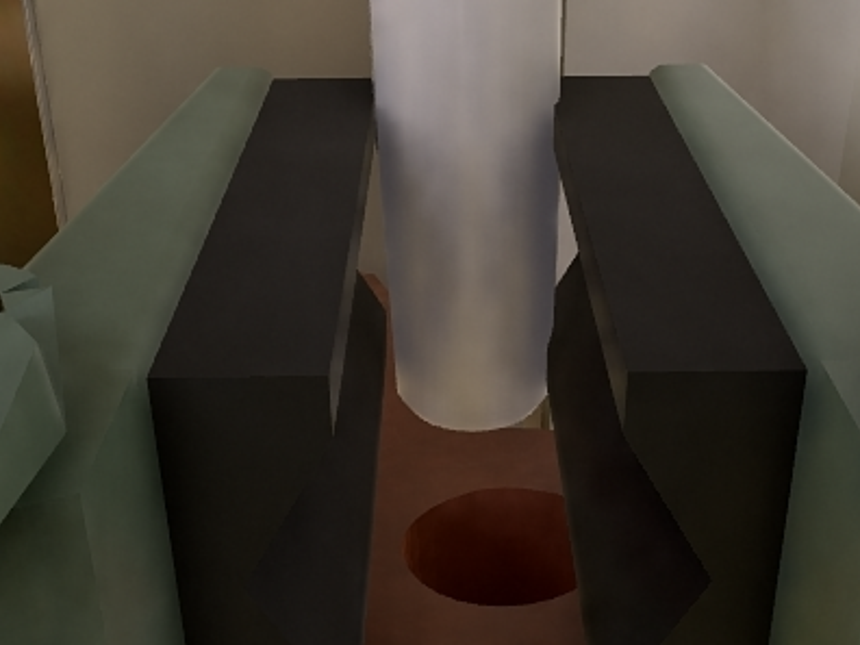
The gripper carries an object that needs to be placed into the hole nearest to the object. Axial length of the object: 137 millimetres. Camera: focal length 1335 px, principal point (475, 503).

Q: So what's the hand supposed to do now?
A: Shift the object 2.3 mm right and 2.7 mm closer to the camera. Then guide it straight in.
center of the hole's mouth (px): (506, 543)
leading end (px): (474, 400)
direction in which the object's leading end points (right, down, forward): [0.02, 0.84, 0.54]
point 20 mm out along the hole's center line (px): (503, 321)
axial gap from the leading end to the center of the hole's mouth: 12.0 mm
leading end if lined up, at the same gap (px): (504, 416)
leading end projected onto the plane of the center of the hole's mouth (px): (478, 526)
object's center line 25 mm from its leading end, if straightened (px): (464, 82)
